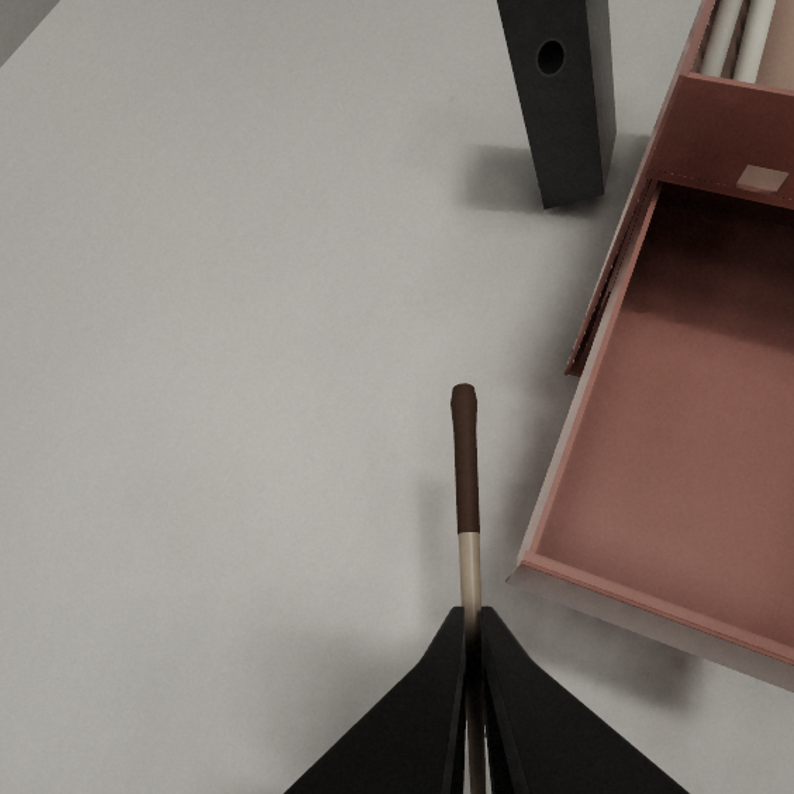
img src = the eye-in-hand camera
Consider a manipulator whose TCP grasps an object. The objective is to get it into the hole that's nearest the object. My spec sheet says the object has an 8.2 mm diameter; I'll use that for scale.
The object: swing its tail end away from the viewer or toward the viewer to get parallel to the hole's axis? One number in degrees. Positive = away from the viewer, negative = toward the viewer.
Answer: -1
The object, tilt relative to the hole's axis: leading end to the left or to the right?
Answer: Left
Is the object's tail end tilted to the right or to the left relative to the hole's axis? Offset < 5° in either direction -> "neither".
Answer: Right
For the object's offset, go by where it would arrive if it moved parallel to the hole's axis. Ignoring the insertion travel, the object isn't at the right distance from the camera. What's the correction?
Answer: Move it farther from the camera.
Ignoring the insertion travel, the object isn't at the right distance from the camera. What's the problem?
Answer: It's too close to the camera.
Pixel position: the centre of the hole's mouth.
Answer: [550, 58]
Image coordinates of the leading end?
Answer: [463, 389]
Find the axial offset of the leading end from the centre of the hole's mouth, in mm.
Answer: 150.9 mm
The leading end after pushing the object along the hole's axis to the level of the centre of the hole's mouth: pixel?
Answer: [551, 52]
